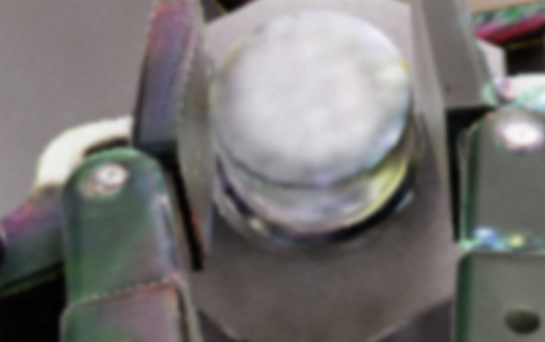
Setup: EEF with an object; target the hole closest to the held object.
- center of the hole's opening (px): [313, 149]
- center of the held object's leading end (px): [318, 152]
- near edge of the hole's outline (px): [342, 252]
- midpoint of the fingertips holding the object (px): [312, 33]
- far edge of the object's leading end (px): [295, 68]
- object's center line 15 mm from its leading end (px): [309, 103]
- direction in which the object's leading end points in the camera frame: [0.10, 0.60, 0.79]
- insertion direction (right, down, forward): [0.12, 0.55, 0.83]
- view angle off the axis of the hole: 25 degrees
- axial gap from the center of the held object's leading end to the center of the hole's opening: 3 mm
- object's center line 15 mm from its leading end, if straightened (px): [307, 109]
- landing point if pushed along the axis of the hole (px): [320, 159]
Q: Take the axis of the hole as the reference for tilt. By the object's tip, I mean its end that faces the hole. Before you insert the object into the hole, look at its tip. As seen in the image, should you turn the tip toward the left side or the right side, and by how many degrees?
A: The right side, 2 degrees
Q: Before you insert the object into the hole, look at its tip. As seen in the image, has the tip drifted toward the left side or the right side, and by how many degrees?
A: The left side, 2 degrees
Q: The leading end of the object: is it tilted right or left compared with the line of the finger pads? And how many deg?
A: 0 degrees
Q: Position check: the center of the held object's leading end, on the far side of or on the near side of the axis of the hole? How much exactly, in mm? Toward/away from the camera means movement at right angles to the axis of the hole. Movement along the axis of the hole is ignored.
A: near side, 2 mm
